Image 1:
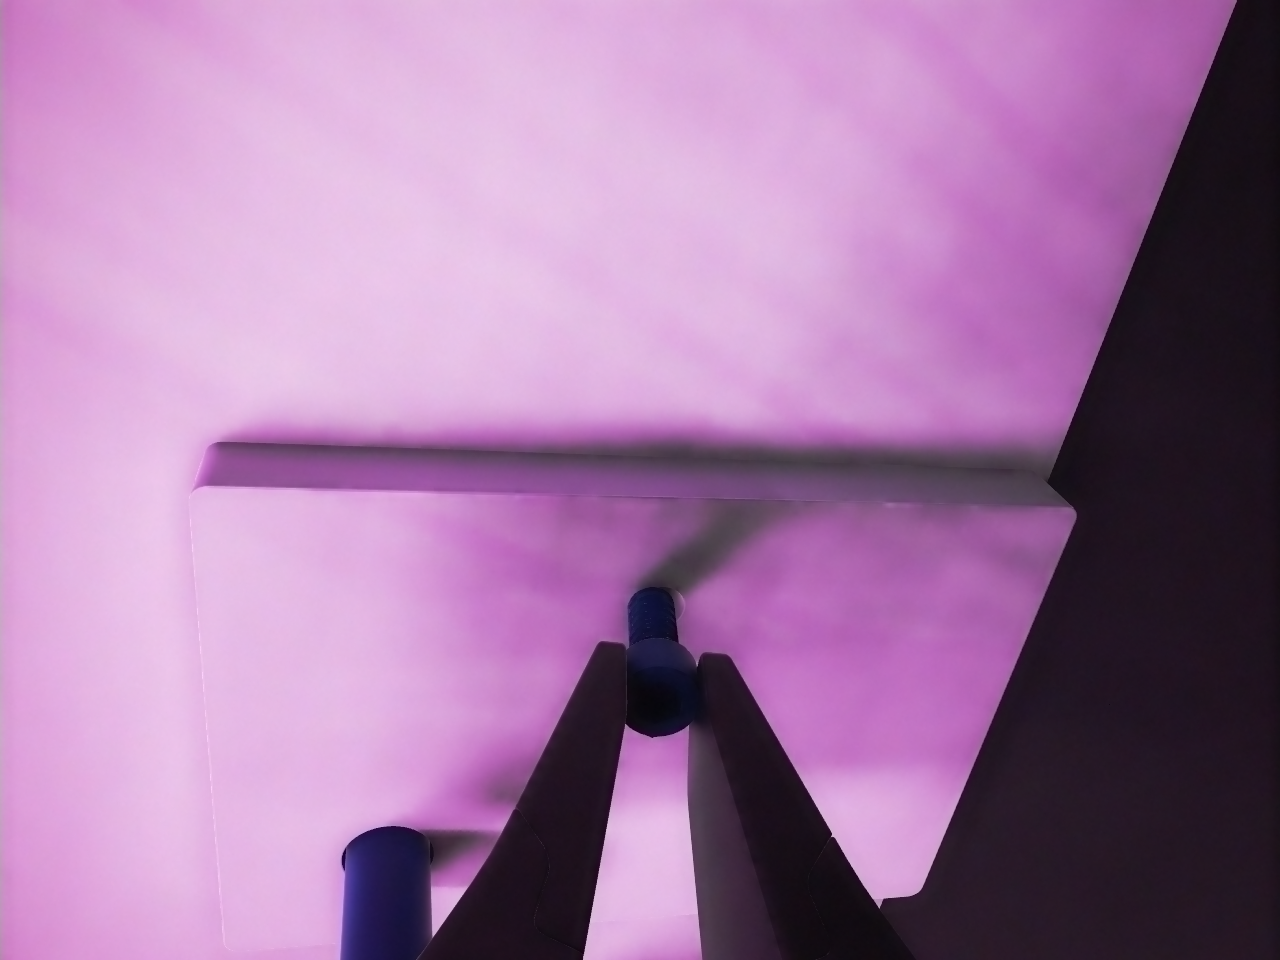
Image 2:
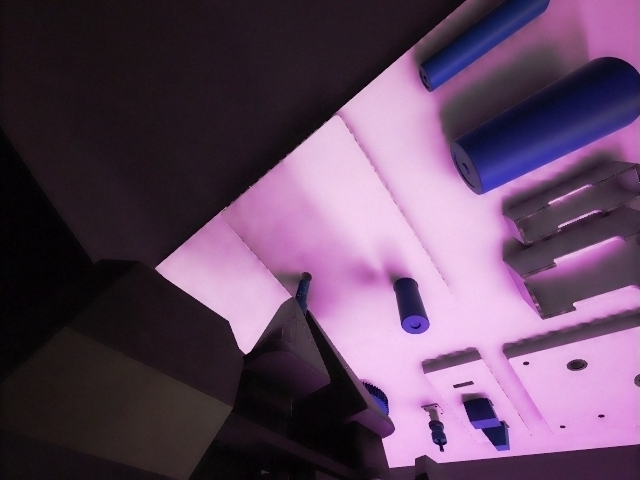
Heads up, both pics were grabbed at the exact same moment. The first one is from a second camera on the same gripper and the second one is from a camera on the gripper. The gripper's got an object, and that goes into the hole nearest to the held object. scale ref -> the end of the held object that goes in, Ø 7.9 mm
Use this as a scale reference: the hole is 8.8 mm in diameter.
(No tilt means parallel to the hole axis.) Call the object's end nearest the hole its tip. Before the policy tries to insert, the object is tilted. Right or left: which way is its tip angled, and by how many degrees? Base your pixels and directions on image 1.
Right, 7 degrees

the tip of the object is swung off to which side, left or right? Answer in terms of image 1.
right

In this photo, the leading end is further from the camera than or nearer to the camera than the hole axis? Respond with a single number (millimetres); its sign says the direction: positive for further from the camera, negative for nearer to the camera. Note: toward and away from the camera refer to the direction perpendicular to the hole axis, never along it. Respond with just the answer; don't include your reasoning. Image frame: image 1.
-3.3

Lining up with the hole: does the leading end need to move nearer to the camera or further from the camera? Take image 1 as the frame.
Further

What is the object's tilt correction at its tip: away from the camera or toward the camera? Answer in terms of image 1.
The tip needs 11° toward the camera.

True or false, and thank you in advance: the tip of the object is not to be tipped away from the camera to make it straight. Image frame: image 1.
True
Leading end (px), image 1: [650, 605]
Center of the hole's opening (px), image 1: [659, 608]
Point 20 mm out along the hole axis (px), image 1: [686, 686]
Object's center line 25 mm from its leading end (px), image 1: [657, 691]
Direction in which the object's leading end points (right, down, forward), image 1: [-0.03, -0.38, 0.92]
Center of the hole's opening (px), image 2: [306, 277]
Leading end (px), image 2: [304, 282]
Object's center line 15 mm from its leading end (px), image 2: [300, 298]
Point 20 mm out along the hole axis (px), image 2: [299, 293]
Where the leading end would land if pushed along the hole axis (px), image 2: [305, 280]
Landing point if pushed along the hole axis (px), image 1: [647, 596]

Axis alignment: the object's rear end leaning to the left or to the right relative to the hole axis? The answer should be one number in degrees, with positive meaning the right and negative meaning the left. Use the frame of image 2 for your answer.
5

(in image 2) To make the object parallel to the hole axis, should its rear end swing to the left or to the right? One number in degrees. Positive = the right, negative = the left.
-5
